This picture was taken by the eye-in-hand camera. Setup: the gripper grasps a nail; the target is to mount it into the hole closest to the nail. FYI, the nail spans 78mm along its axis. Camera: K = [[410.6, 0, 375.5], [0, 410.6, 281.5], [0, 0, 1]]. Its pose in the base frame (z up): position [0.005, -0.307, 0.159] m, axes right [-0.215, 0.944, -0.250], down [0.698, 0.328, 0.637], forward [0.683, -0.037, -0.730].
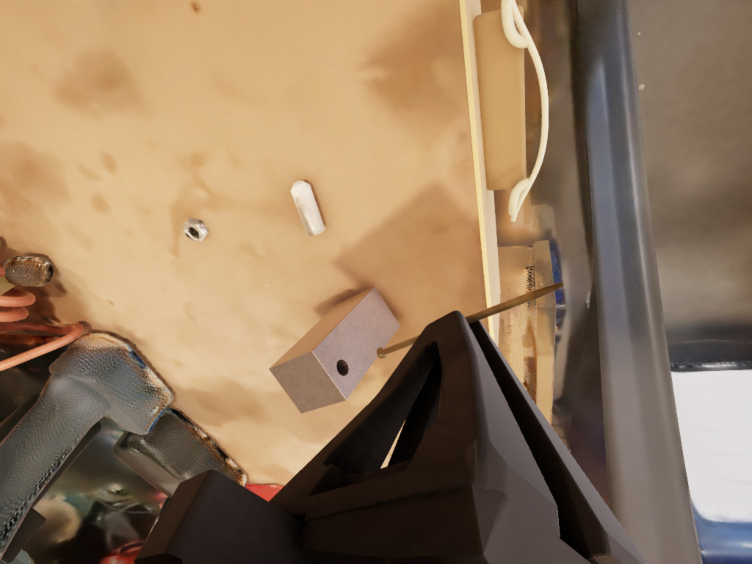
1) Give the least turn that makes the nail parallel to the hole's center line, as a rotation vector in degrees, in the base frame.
[-3, -5, -5]

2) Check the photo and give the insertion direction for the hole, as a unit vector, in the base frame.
[0.81, -0.59, 0.00]

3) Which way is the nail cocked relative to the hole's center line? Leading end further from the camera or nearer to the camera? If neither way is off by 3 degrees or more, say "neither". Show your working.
If it were straight, the nail would be seen about 52° from end-on
It's seen about 44° from end-on
Its rear end leans 52 - 44 = 8° nearer to the camera, so its leading end points further from the camera
So: Further

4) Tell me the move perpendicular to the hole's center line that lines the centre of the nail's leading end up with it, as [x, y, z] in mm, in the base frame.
[0.0, 0.0, 0.2]
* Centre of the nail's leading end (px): [380, 353]
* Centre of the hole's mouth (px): [342, 367]
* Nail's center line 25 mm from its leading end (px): [424, 336]
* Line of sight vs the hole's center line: 46 degrees
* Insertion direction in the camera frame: [-0.73, 0.37, 0.57]
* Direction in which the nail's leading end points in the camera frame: [-0.64, 0.36, 0.68]
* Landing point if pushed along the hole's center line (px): [342, 367]
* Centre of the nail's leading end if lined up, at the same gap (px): [379, 354]
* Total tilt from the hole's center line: 8 degrees
